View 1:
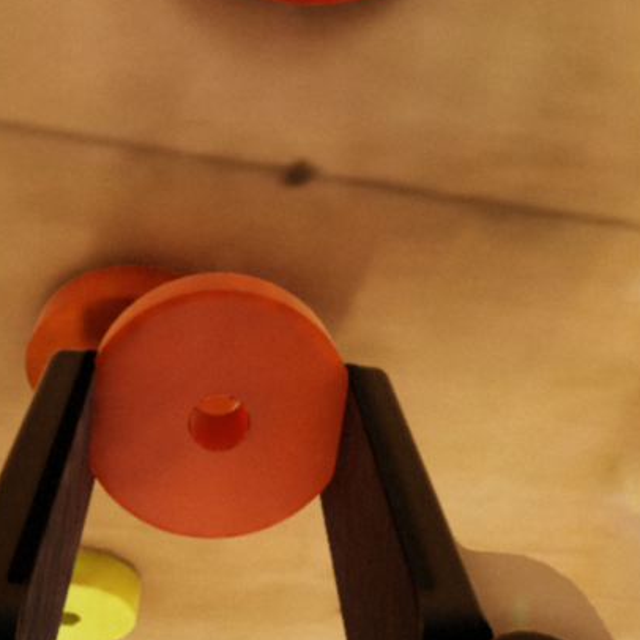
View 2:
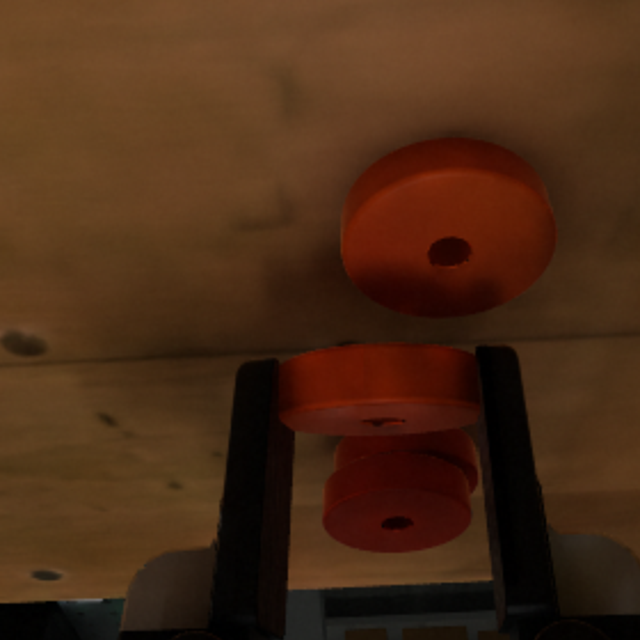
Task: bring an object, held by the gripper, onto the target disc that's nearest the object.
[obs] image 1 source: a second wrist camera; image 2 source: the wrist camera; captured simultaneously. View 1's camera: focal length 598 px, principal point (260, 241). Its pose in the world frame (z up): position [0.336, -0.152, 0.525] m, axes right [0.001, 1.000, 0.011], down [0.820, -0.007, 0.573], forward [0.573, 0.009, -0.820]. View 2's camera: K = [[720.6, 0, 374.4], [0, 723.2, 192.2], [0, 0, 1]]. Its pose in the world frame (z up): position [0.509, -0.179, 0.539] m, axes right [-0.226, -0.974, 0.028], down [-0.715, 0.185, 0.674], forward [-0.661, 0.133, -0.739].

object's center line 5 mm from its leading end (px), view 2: (381, 396)
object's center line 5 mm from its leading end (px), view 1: (218, 407)
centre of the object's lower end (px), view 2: (380, 367)
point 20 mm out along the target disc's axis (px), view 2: (462, 349)

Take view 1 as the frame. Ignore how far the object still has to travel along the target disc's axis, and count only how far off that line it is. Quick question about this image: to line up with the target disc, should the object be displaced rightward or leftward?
It should be displaced leftward.

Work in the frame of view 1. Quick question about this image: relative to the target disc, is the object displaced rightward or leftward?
It's displaced rightward.

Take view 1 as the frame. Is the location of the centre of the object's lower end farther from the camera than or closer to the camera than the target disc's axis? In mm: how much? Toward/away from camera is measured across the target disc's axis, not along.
closer, 14.6 mm

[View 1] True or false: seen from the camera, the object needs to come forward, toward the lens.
False
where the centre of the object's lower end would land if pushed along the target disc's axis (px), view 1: (221, 330)
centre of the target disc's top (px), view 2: (449, 253)
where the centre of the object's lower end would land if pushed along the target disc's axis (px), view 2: (377, 310)
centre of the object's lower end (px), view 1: (218, 390)
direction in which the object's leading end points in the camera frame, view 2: [-0.03, -0.90, 0.44]
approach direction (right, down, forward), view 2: [-0.03, -0.67, 0.74]

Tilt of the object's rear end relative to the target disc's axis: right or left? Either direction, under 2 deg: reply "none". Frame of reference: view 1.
none
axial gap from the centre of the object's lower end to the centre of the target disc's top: 12.6 mm

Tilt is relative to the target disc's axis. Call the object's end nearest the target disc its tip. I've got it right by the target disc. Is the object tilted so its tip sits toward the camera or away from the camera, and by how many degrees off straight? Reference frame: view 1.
Tip away from the camera, 21.8°

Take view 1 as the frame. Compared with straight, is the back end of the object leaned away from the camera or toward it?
Toward the camera
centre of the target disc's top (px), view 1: (134, 381)
